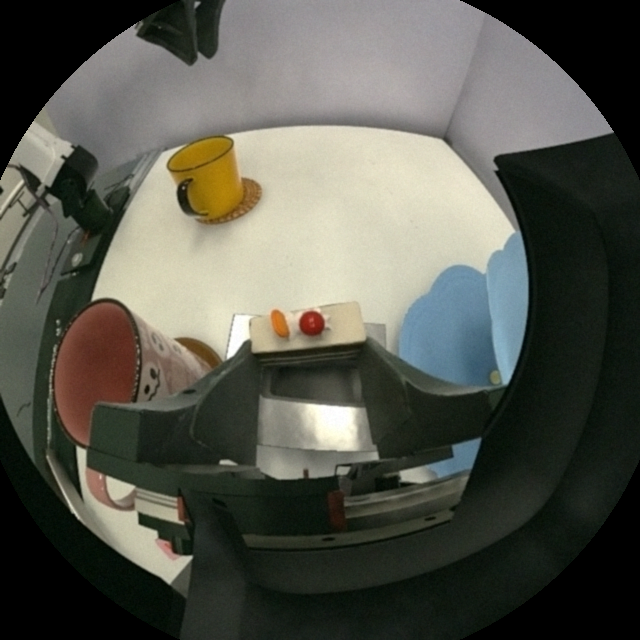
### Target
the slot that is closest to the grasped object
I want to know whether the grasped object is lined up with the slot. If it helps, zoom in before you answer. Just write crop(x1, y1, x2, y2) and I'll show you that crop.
crop(230, 260, 460, 490)
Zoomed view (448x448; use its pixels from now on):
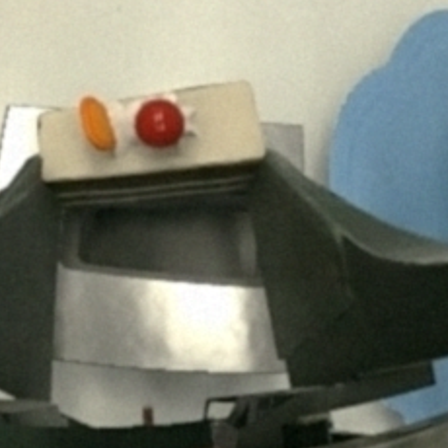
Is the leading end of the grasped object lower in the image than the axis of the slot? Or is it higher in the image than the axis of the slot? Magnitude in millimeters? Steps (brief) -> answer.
Bottom at (149, 169), slot at (176, 233)
Gap along the axis ≈ 6.1 mm
Pushed straight in, it lands at (149, 173)
Its miss has a component of 59.9 px toward the top of the picture
Scale that way ≈ 2.71 px/mm
Offset = 59.9 / 2.71 = 22.1 mm
Final answer: 22.1 mm higher
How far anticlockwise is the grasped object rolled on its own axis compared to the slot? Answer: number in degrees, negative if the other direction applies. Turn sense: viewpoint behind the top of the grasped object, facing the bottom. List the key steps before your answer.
Across its bottom, its midline runs from (59, 179) to (238, 157)
Matched to the slot, that would run from (59, 161) to (239, 175)
So it's rolled about 12° anticlockwise
Final answer: 12
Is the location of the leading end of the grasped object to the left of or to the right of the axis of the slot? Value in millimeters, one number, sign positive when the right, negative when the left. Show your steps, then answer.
Bottom at (149, 169), slot at (176, 233)
Gap along the axis ≈ 6.1 mm
Pushed straight in, it lands at (149, 173)
Its miss has a component of 27.7 px to the left
Scale that way ≈ 2.79 px/mm
Offset = 27.7 / 2.79 = 9.9 mm
Final answer: -9.9
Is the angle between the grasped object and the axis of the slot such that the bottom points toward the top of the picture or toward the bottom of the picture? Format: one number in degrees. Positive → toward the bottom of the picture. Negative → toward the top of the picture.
1
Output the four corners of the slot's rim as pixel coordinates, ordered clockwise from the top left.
(85, 183), (272, 196), (271, 280), (75, 267)
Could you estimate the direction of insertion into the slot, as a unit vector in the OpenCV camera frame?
[-0.03, 0.39, 0.92]
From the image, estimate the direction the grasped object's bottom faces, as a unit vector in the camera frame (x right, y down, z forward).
[-0.05, 0.41, 0.91]
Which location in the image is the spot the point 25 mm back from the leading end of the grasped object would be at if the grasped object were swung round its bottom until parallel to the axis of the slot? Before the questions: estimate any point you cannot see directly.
(147, 145)
